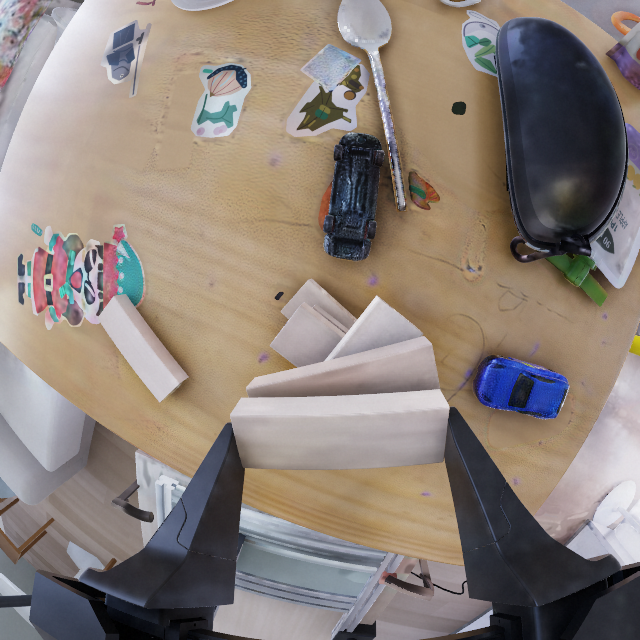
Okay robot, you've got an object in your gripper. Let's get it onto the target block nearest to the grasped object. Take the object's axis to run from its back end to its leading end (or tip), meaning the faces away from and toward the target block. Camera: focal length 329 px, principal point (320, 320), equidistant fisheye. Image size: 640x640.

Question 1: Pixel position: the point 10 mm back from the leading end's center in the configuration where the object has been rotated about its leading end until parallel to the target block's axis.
(339, 435)
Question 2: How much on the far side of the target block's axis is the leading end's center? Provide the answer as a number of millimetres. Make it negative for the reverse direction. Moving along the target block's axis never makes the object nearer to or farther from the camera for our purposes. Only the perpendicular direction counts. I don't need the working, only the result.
9
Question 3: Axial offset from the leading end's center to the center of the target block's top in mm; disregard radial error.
5 mm
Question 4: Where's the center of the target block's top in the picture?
(343, 396)
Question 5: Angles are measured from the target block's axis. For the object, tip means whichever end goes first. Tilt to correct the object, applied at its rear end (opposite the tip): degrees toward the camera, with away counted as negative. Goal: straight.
5°
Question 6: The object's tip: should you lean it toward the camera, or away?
away
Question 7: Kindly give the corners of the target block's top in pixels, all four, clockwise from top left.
(244, 387), (432, 342), (443, 401), (263, 440)
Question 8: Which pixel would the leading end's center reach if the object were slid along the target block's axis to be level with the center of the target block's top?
(341, 417)
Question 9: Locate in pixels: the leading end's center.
(340, 422)
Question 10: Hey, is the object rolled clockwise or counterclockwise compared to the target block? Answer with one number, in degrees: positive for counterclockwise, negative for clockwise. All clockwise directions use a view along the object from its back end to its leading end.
-11
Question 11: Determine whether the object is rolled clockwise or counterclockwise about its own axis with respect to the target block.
Clockwise
